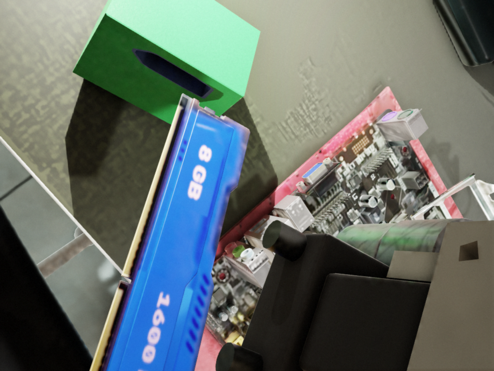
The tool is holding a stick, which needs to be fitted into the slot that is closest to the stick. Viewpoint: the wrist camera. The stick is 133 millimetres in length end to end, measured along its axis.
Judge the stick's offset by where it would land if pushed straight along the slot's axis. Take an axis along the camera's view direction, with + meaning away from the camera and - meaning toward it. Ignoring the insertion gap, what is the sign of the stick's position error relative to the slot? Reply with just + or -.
-

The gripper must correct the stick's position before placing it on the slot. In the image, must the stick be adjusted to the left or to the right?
To the left

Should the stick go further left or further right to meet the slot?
left

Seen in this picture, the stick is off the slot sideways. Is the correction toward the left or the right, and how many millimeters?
Toward the left, 23.1 mm
